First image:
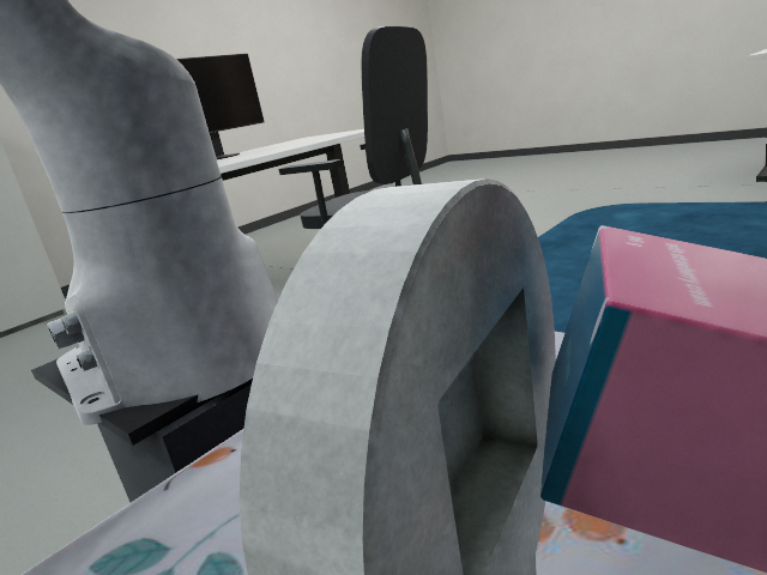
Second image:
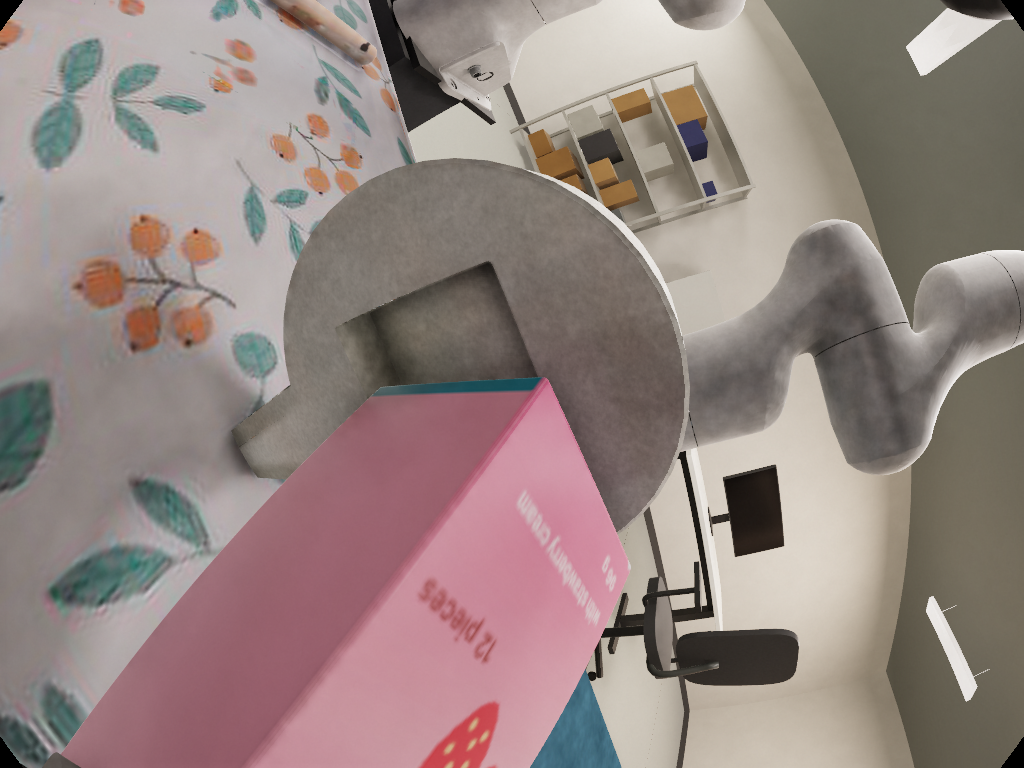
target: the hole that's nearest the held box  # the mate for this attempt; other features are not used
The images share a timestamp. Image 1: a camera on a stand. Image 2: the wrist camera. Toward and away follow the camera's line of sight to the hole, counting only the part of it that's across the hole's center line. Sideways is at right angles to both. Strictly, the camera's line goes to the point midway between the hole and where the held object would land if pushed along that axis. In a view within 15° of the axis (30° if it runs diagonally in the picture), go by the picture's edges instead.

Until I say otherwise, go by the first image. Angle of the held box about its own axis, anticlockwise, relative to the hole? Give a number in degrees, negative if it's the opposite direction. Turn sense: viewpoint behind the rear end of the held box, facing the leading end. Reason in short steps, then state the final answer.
Across its leading end, its midline runs from (545, 425) to (599, 254)
Matched to the hole, that would run from (546, 423) to (599, 255)
So it's rolled about 2° clockwise
=> -2
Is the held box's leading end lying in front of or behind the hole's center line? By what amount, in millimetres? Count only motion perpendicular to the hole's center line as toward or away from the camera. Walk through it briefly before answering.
The first image: leading end at (570, 346), hole at (499, 429)
The second image: leading end at (506, 478), hole at (448, 400)
Let g be the gap along the axis, d the offset away from the first image's camera, and s the offset downward in the first image
s ≈ -19.9 mm
In the first image it looks 13.6 mm out along the axis: 0.95 g + 0.3 d + 0.03 s = 13.6
In the second image it looks 20.1 mm across the axis (right is positive): 0.54 d - 0.84 s = 20.1
Solving: g = 13.0 mm, d = 6.3 mm
=> 6.3 mm behind
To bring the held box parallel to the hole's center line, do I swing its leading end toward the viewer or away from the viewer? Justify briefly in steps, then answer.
If it were straight, the held box would be seen about 79° from end-on
It's seen about 96° from end-on
Its rear end leans 96 - 79 = 17° away from the viewer, so its leading end points toward the viewer
=> away
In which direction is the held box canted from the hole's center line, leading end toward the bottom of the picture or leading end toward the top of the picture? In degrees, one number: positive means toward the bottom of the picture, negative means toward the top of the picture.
-10
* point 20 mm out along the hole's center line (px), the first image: (595, 444)
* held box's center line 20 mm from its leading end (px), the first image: (666, 371)
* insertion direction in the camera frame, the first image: [-0.86, -0.02, 0.51]
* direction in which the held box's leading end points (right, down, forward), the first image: [-0.94, -0.24, 0.25]
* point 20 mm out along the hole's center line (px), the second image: (406, 443)
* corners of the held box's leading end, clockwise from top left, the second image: (381, 385), (550, 369), (634, 564), (483, 534)
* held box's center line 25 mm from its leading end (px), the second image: (439, 573)
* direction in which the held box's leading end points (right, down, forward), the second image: [0.49, -0.59, 0.64]
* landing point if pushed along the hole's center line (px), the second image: (523, 446)
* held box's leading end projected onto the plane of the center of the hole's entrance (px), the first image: (514, 342)
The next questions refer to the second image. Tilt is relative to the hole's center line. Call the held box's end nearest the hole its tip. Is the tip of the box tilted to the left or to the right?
The tip is tilted to the right.
